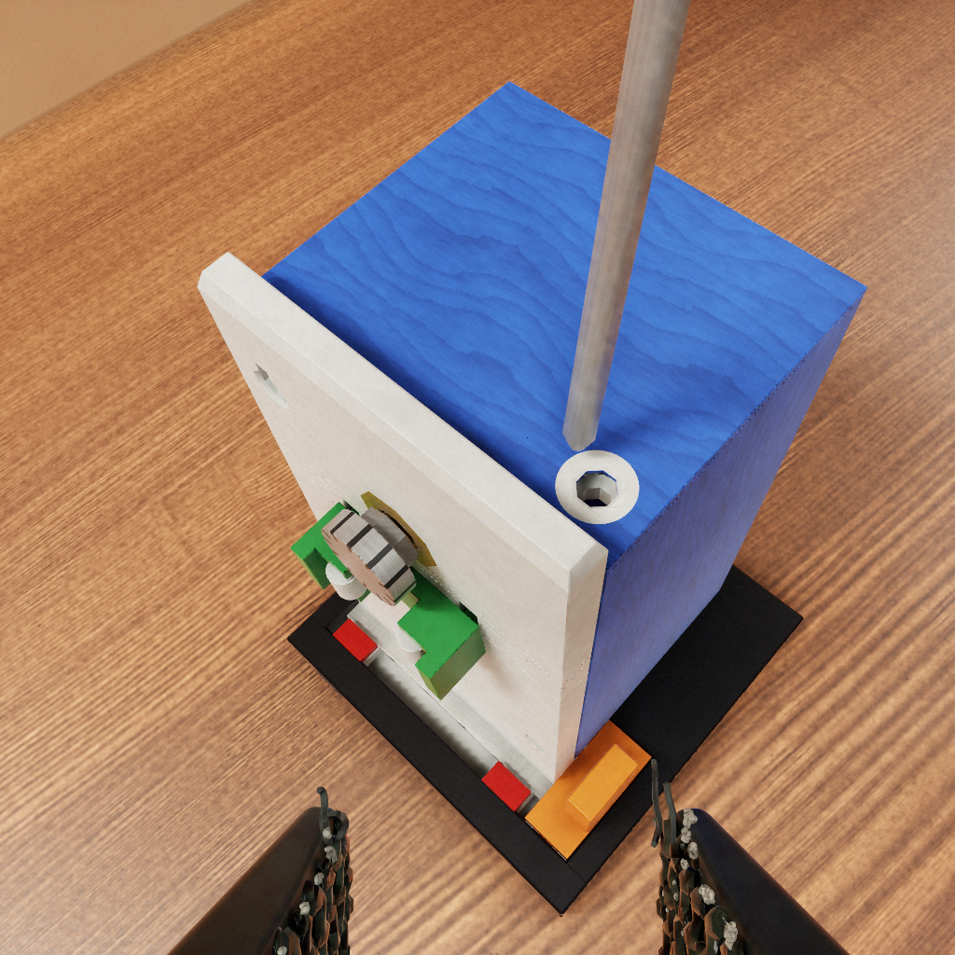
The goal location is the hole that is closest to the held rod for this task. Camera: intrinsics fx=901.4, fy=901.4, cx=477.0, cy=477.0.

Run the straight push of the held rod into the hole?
No. Swing the held rod's back end 4° to the left and 8° nearer to the camera, pivoting on its leading end. Move the held rod 5 mm to the right and 7 mm nearer to the camera. Then slide it straight in.

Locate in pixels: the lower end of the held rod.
(577, 445)

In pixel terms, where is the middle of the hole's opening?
(596, 486)

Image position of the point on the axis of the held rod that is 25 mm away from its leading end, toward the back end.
(592, 367)

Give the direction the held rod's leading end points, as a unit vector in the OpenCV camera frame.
[-0.03, 0.58, 0.82]

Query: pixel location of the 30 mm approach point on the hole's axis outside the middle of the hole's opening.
(605, 412)

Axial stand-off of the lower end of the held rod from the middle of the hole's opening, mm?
5 mm

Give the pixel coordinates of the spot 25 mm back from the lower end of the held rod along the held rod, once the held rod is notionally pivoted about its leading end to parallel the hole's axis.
(581, 380)

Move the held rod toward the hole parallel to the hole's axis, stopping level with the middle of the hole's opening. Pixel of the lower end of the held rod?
(576, 456)
